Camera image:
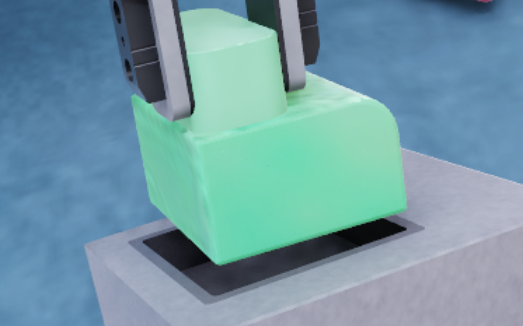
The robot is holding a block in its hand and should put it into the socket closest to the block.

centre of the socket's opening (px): (266, 235)
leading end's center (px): (271, 207)
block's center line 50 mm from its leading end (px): (248, 49)
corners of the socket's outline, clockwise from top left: (140, 241), (309, 186), (409, 229), (213, 297)
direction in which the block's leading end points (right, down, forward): [0.15, 0.93, 0.32]
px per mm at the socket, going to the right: 3.2
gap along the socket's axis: 9.5 mm
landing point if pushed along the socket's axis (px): (277, 235)
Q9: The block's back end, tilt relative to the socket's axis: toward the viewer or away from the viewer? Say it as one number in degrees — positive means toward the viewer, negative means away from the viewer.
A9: 3
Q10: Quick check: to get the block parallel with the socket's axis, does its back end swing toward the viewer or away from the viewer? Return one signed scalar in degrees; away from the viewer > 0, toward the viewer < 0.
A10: 3
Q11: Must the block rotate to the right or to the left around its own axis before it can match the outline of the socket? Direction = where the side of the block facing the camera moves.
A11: right
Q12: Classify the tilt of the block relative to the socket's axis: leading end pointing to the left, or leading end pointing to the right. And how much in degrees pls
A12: left, 3 degrees
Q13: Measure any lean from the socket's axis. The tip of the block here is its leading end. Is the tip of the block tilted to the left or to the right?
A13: The tip is tilted to the left.
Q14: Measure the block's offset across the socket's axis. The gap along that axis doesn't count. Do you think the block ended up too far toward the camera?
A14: Yes
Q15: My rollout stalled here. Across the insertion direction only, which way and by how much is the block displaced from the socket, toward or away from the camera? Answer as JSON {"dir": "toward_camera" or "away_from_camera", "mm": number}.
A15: {"dir": "toward_camera", "mm": 2.6}
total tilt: 5 degrees
